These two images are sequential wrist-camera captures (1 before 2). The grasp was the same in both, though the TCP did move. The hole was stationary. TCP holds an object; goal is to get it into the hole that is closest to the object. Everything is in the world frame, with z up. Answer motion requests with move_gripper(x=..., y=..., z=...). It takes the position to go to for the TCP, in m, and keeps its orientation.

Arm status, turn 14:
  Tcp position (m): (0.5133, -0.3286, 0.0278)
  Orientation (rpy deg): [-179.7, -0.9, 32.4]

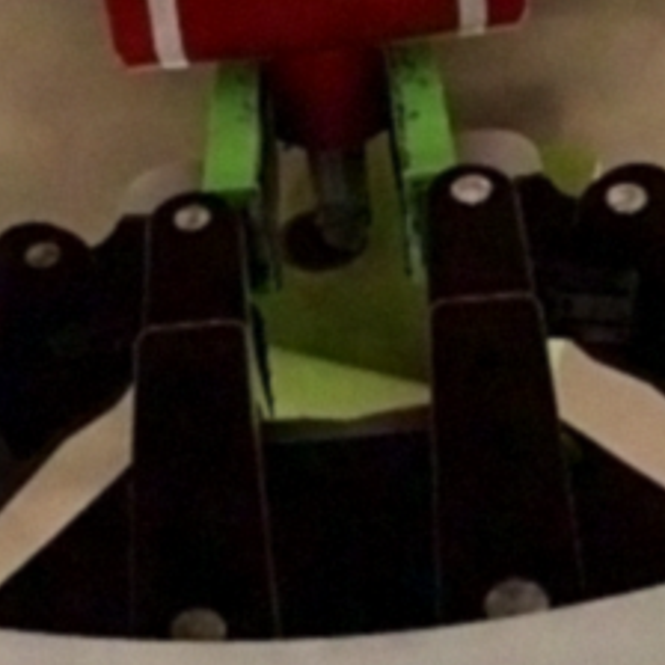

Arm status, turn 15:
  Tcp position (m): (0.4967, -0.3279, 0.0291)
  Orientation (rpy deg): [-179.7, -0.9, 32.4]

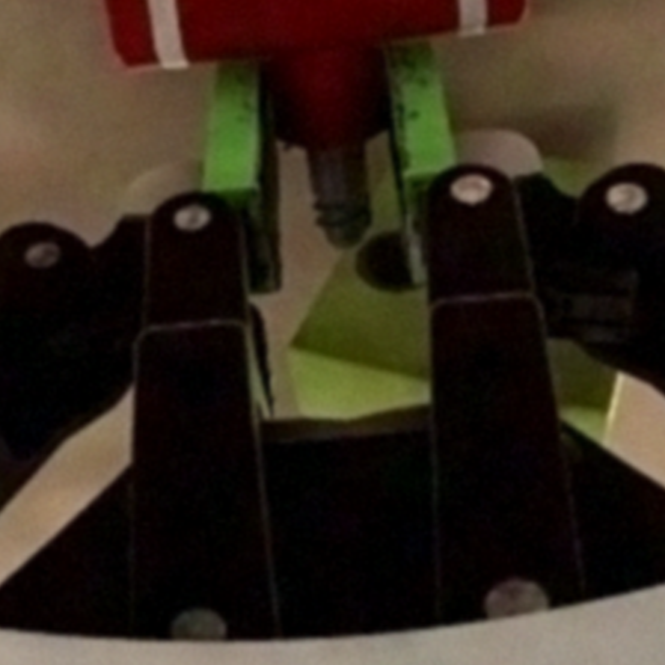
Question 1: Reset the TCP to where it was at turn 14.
move_gripper(x=0.5133, y=-0.3286, z=0.0278)
